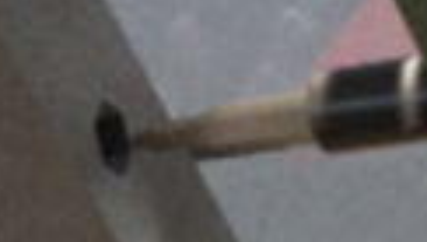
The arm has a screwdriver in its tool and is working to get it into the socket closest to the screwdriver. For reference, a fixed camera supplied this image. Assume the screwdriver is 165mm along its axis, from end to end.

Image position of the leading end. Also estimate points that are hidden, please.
[133, 142]

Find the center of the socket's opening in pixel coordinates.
[113, 139]

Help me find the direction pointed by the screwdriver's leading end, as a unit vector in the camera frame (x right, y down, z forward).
[-0.91, 0.13, 0.39]

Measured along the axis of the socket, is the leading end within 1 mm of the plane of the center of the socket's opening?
yes

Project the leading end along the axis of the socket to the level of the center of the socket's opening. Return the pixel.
[130, 142]

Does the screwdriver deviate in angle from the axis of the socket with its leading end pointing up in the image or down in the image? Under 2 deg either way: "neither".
neither

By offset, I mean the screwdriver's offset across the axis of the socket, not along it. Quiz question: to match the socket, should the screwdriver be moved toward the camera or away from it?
Toward it

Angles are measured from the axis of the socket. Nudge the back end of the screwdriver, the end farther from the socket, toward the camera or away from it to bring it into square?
Away from it

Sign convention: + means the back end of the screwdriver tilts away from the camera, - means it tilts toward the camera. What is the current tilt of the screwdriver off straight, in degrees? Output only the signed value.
-5
